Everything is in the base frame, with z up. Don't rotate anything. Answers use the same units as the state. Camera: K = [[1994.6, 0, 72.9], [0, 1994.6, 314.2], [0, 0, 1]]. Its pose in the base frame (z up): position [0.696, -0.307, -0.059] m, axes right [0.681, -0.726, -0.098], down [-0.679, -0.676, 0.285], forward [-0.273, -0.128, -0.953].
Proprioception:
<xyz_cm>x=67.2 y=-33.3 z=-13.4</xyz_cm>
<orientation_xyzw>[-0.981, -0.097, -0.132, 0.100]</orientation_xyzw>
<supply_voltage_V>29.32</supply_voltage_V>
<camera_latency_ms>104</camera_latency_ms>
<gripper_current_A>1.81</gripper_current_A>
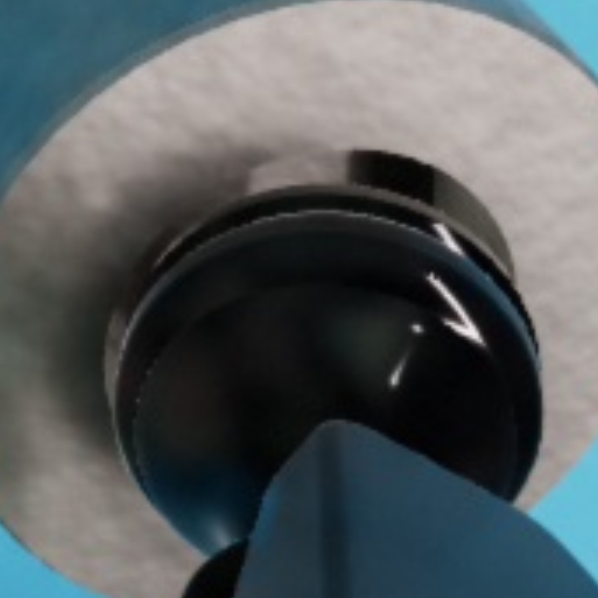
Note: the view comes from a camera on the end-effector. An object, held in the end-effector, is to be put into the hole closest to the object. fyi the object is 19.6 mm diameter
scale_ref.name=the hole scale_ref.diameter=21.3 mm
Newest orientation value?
[-0.981, -0.097, -0.132, 0.100]

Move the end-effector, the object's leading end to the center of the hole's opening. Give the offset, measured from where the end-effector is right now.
x=-0.1 y=0.0 z=-0.4
